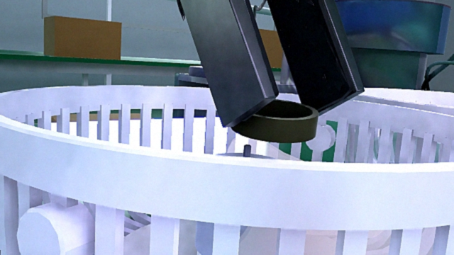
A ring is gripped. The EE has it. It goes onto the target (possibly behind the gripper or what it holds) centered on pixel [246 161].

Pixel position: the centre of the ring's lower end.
[272, 129]
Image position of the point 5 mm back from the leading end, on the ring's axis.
[274, 115]
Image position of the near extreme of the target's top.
[244, 172]
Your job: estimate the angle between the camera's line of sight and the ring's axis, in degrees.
74.1
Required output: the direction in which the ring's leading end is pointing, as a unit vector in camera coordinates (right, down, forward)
[-0.08, 0.96, 0.28]
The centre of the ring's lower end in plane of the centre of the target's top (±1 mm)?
no
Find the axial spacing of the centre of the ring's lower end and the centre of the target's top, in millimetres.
10.9
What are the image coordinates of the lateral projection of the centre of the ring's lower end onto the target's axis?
[248, 129]
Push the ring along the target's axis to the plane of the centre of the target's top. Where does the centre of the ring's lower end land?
[270, 161]
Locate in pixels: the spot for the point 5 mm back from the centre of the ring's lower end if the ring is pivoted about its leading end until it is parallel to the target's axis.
[274, 114]
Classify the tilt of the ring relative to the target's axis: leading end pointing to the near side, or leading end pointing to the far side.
far side
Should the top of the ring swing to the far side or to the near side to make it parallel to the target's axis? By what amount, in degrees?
7.2° to the far side
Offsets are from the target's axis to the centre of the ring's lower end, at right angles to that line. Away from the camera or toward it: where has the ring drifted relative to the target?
Away from it
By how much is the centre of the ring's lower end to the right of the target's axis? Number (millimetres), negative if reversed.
8.0
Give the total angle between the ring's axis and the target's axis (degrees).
7.3
